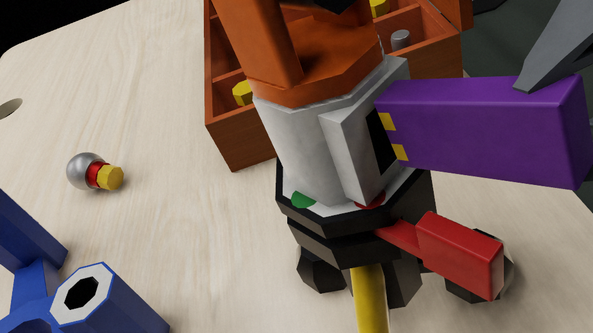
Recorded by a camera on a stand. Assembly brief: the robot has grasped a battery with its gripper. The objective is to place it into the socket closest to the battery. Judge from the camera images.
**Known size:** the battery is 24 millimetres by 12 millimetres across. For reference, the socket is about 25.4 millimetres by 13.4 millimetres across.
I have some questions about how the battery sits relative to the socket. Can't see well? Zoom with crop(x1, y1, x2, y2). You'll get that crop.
crop(283, 0, 593, 310)
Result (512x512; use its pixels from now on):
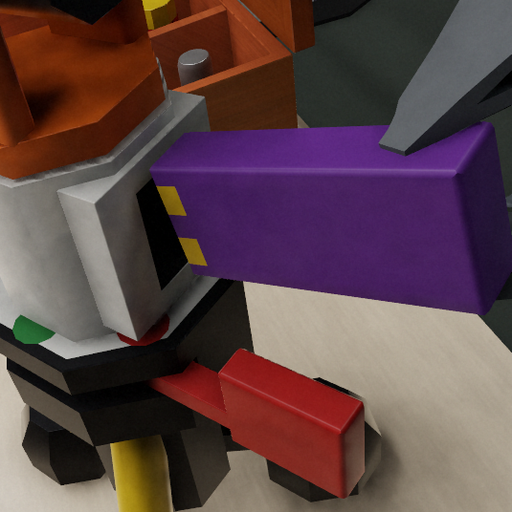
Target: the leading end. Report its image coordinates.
[187, 205]
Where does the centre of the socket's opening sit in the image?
[170, 224]
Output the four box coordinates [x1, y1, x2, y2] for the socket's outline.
[135, 148, 200, 293]
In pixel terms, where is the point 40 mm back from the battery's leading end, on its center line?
[419, 218]
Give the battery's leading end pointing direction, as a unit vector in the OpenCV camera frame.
[-0.63, -0.12, 0.76]
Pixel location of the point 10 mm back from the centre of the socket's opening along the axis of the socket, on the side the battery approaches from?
[215, 239]
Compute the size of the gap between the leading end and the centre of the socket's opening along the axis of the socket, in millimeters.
4.8 mm
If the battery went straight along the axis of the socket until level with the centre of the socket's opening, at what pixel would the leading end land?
[165, 198]
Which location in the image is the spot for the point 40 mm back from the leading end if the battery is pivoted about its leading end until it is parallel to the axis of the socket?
[417, 277]
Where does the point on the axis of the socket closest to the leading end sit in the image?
[191, 231]
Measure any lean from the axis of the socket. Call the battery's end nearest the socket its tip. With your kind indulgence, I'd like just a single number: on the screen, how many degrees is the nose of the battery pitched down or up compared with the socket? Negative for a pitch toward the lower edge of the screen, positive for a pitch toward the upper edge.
-11°
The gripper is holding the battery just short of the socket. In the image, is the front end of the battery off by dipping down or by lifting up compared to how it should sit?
down
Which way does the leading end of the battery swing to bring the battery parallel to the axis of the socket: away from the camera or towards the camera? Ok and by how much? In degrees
Towards, 8 degrees
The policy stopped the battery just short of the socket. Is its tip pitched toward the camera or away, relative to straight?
Its tip is pitched away from the camera.
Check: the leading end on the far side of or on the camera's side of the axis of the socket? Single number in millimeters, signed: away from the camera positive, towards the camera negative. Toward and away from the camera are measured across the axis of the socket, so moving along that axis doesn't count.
-4.5
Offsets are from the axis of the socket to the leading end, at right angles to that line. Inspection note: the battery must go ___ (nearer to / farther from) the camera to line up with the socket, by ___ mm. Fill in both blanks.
Farther from, 4.5 mm
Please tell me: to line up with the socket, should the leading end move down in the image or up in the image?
Down
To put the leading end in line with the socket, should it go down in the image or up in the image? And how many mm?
Down, 4.2 mm
